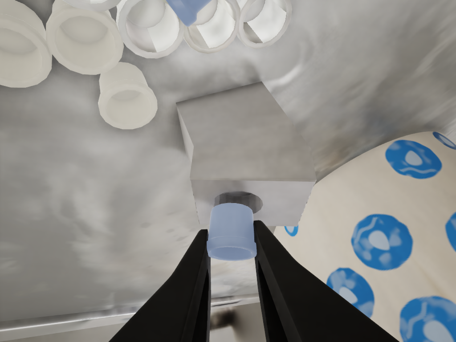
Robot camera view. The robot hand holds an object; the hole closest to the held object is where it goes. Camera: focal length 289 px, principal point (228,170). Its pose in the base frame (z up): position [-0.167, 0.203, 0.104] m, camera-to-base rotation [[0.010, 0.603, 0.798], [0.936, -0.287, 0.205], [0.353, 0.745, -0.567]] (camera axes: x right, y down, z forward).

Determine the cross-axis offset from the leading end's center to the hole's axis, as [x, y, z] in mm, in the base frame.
[0.1, 2.0, 0.8]

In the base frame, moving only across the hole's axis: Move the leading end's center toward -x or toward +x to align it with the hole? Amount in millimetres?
0 mm

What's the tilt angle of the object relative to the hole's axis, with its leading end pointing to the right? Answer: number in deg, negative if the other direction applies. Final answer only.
0

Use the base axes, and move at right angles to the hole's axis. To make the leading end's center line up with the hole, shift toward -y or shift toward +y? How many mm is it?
+y, 2 mm

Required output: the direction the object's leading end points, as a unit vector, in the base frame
[-0.08, 0.38, -0.92]

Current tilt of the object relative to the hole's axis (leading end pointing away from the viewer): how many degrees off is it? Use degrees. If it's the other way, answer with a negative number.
-4
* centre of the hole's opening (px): (237,204)
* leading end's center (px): (231,211)
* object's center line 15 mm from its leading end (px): (230,248)
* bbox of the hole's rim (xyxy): [212, 191, 263, 216]
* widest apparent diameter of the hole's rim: 51 px
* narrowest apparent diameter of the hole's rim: 25 px
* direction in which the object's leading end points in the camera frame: [0.03, -0.84, 0.54]
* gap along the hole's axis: 3 mm
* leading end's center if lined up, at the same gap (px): (237,211)
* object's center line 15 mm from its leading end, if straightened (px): (231,247)
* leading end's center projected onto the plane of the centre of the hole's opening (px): (232,204)
